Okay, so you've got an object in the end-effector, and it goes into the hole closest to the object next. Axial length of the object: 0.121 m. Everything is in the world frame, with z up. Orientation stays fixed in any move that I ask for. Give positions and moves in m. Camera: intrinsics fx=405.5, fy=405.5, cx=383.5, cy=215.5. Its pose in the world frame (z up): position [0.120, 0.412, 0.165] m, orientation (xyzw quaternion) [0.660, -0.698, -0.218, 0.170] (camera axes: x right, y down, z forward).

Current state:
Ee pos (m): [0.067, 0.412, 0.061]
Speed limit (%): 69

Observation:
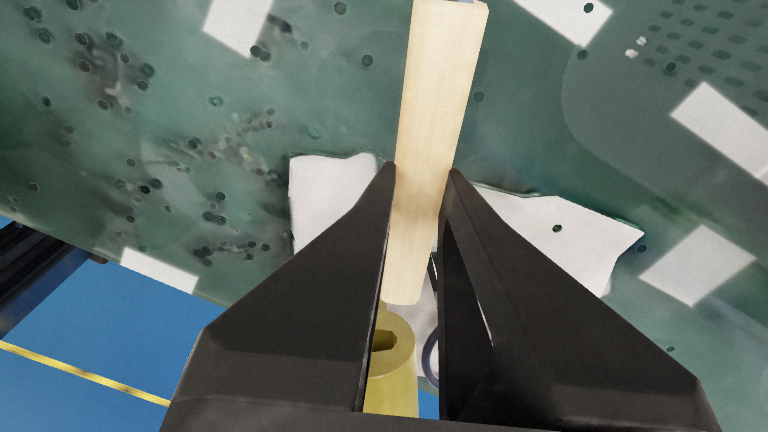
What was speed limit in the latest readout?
69%

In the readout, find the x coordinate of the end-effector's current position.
0.067

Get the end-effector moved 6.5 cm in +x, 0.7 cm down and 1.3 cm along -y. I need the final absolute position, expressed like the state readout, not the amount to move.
[0.132, 0.399, 0.054]

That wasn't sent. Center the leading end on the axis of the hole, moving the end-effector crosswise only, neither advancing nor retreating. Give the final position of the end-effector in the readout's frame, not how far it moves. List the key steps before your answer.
Now at [0.067, 0.412, 0.061]
Move by [0.000, 0.012, -0.002]
x: 0.067 + 0.000 = 0.067
y: 0.412 + 0.012 = 0.424
z: 0.061 - 0.002 = 0.059
Answer: [0.067, 0.424, 0.059]
